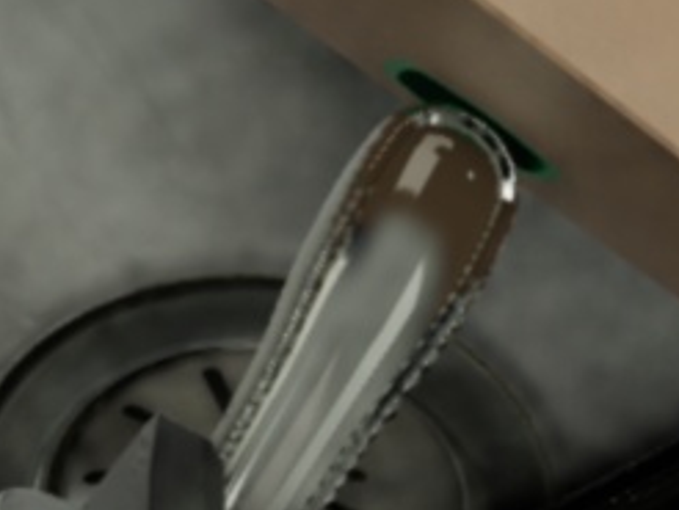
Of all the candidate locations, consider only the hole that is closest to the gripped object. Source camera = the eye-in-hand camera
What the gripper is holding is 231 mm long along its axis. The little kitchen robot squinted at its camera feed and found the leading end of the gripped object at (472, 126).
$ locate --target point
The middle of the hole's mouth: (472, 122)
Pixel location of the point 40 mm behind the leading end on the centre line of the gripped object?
(309, 406)
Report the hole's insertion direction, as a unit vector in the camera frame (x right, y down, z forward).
[0.53, -0.78, 0.34]
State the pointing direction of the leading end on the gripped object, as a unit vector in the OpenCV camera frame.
[0.48, -0.68, 0.55]
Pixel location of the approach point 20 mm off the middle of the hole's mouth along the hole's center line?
(387, 260)
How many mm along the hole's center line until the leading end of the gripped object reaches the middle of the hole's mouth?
0.6 mm
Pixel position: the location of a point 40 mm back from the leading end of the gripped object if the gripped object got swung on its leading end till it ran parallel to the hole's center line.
(294, 409)
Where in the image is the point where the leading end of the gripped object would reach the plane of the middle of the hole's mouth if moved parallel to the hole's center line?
(474, 122)
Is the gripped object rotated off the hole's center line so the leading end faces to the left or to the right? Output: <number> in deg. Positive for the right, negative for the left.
-1.6
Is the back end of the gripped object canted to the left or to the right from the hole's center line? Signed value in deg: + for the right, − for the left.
1.6
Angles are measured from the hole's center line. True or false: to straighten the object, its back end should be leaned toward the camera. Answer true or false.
false
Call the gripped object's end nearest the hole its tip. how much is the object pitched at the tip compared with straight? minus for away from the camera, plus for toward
-13.2°
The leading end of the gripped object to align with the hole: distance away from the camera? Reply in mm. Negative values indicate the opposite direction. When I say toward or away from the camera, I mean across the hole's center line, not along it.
0.6
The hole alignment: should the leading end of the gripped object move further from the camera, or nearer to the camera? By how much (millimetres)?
Further, 0.6 mm
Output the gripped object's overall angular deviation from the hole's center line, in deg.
13.3 deg
